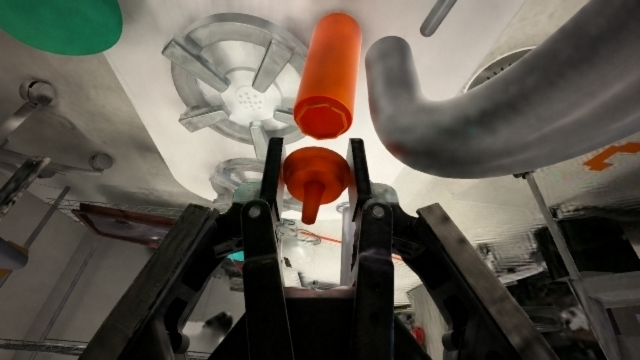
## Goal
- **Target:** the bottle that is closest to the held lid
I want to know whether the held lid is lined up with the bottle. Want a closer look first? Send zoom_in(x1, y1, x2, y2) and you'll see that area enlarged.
zoom_in(210, 50, 410, 250)
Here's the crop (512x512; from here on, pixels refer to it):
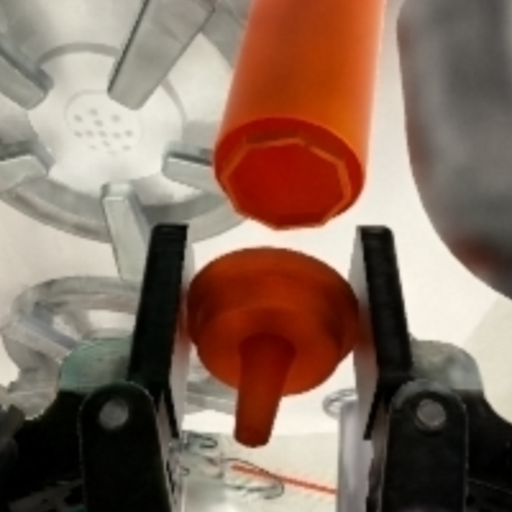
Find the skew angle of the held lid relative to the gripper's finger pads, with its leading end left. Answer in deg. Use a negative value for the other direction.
-4
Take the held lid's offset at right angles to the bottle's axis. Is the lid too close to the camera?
No.
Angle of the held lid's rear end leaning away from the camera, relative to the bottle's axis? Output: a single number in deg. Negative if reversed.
-10
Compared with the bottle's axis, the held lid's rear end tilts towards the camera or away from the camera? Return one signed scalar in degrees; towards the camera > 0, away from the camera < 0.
10
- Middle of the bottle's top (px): [285, 188]
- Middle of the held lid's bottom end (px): [272, 310]
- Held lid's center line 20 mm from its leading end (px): [265, 388]
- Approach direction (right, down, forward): [0.08, -0.84, 0.54]
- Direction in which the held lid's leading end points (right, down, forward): [0.05, -0.73, 0.68]
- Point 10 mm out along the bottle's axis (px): [282, 222]
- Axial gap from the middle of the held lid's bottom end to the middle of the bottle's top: 31.5 mm
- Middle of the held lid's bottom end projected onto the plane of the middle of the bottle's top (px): [284, 197]
